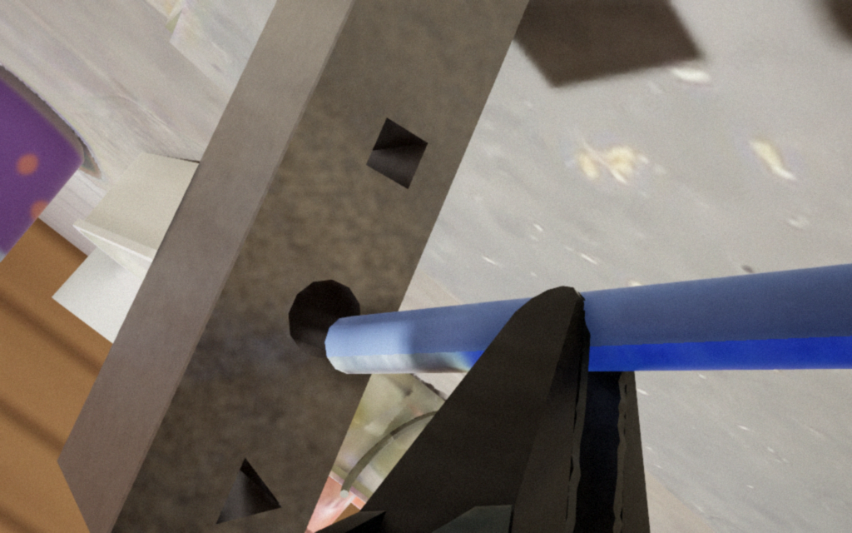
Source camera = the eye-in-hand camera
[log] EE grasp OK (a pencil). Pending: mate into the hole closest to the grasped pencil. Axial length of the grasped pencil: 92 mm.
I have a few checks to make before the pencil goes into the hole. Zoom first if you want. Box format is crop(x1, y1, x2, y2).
crop(200, 170, 500, 470)
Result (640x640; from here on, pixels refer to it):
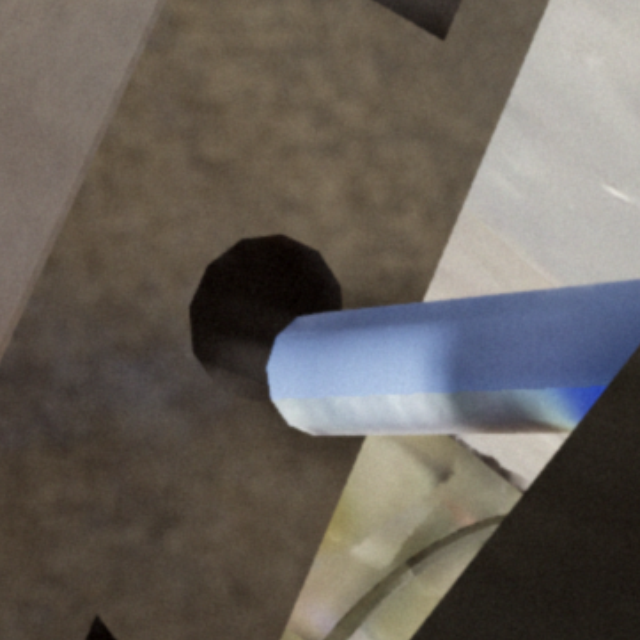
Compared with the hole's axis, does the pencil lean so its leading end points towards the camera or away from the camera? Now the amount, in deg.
towards, 5°
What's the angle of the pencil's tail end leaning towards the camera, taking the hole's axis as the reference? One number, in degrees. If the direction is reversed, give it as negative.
-5
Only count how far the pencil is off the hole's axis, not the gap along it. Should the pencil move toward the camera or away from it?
toward
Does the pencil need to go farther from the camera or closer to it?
Closer to the camera, by 1.0 mm.
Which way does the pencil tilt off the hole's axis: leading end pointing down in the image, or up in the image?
down
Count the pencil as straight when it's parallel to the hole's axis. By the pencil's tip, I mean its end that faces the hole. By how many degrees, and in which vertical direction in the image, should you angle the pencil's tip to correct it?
12° up
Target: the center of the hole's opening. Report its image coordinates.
(268, 318)
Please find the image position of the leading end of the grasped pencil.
(318, 373)
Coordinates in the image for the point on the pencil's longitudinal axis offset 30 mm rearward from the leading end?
(618, 355)
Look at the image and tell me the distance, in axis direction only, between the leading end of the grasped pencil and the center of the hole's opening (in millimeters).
8.6 mm
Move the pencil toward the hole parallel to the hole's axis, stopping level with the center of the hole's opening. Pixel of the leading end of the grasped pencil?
(268, 356)
